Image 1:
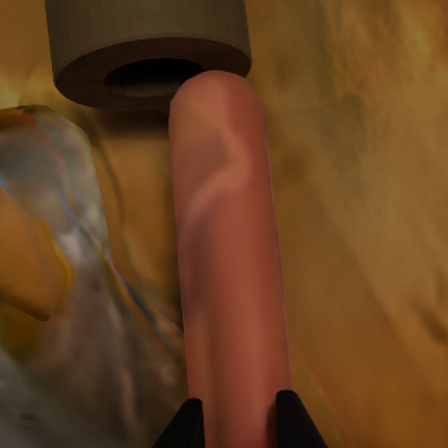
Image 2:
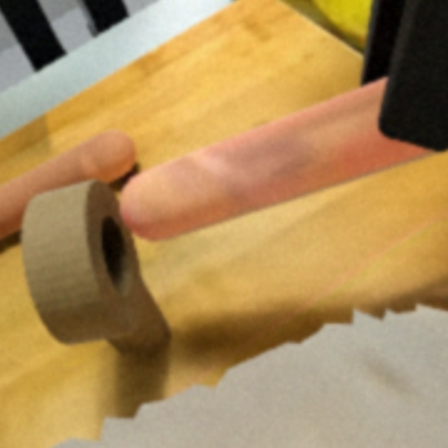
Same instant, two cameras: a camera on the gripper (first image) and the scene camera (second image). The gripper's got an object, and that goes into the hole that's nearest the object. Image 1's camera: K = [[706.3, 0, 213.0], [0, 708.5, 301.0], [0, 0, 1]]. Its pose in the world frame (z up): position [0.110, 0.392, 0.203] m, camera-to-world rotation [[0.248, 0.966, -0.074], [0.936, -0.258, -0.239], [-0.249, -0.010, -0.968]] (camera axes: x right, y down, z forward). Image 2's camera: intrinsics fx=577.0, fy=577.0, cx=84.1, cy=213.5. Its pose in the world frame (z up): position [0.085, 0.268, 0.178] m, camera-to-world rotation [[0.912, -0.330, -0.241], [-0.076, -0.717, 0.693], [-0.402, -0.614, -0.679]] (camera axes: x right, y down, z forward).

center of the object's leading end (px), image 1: (212, 74)
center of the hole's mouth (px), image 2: (116, 255)
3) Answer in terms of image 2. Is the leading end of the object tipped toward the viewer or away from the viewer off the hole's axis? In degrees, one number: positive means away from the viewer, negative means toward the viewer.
6.0
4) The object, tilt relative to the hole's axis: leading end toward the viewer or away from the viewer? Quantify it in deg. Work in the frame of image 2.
6.0° away
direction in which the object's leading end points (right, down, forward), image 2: [-0.85, 0.31, 0.42]
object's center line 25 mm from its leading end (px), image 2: (214, 184)
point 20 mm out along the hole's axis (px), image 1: (166, 178)
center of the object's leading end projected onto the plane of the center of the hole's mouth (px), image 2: (116, 218)
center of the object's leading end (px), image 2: (123, 216)
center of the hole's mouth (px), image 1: (154, 78)
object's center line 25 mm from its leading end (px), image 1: (223, 198)
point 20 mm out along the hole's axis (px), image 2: (195, 237)
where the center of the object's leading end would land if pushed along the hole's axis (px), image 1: (211, 65)
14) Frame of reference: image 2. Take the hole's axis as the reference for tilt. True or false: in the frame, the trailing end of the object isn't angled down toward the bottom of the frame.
True
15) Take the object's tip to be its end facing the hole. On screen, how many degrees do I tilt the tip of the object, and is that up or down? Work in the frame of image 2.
5.0°, up
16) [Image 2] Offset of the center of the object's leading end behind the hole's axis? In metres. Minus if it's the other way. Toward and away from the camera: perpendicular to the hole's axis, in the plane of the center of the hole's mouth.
0.007
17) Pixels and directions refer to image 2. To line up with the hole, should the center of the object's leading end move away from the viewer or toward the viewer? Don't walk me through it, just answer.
toward
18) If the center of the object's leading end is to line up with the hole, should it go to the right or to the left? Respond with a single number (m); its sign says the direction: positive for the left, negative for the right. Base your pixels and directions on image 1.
0.011
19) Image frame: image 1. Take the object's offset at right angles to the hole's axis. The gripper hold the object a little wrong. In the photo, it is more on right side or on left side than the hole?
Right side
